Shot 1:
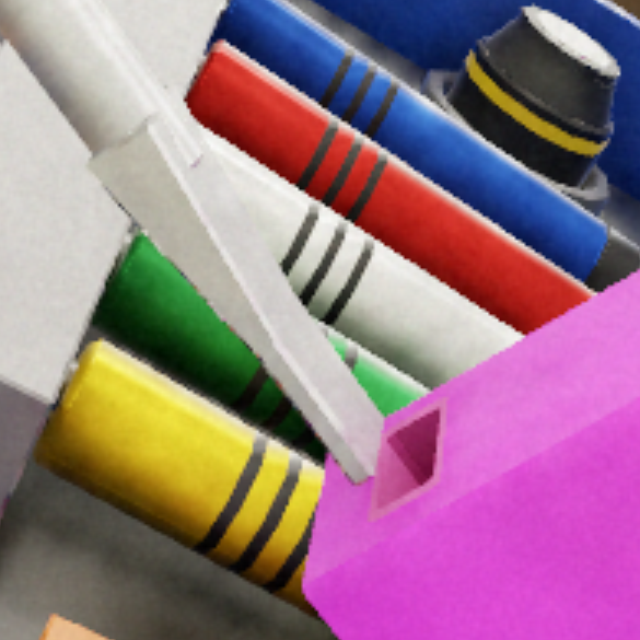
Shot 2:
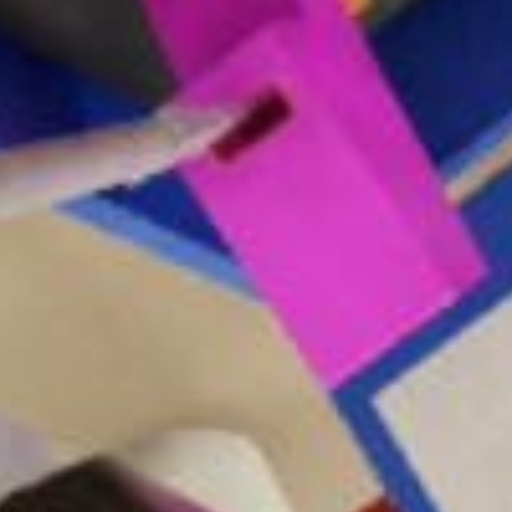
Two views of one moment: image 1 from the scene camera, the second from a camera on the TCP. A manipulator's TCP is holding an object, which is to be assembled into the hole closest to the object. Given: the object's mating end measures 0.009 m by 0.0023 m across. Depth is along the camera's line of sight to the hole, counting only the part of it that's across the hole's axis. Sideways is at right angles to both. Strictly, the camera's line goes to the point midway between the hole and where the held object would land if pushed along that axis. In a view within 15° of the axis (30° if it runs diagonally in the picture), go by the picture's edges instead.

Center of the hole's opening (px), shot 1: (409, 457)
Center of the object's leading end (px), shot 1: (371, 455)
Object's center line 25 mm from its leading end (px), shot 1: (138, 136)
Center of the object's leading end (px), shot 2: (219, 127)
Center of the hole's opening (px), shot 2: (247, 123)
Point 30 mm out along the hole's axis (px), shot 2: (160, 147)
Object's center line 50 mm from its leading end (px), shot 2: (60, 168)
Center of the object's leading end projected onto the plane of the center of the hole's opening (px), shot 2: (226, 125)
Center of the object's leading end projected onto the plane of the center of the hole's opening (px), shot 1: (391, 482)
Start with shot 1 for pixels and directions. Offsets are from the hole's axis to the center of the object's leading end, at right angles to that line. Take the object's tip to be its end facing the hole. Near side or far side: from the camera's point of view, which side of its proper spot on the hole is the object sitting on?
Near side
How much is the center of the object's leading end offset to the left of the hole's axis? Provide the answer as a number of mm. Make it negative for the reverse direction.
2
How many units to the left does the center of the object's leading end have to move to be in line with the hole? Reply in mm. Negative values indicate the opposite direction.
-2
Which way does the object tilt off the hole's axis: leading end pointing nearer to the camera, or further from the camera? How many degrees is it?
Nearer, 1 degree
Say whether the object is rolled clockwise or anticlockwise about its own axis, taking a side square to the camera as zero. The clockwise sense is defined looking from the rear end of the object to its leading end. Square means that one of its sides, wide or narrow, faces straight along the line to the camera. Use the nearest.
Clockwise
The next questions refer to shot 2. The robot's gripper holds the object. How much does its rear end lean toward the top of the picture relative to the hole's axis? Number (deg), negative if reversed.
0
